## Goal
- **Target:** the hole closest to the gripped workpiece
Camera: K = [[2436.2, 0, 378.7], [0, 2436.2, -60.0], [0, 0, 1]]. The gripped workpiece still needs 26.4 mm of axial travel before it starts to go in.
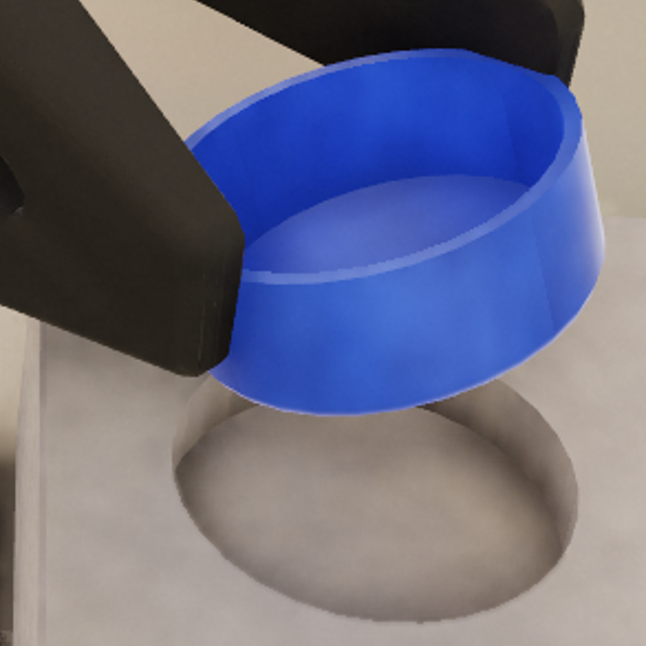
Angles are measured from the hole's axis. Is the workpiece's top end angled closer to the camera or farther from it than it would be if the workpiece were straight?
It's angled farther from the camera.
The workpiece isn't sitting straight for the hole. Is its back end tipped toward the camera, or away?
Away
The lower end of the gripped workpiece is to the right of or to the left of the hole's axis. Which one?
left
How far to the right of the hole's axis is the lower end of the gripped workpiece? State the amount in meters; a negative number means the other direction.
-0.0009
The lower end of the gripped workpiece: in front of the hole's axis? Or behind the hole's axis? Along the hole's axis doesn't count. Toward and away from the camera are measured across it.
in front
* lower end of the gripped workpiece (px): (398, 295)
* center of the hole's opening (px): (376, 468)
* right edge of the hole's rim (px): (579, 510)
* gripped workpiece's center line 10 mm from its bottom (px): (366, 170)
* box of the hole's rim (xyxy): [171, 334, 578, 622]
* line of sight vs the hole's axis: 48°
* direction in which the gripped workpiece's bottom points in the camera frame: [0.21, 0.89, 0.40]
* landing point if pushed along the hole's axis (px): (343, 574)
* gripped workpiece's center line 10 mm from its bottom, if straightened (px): (421, 177)
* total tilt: 22°
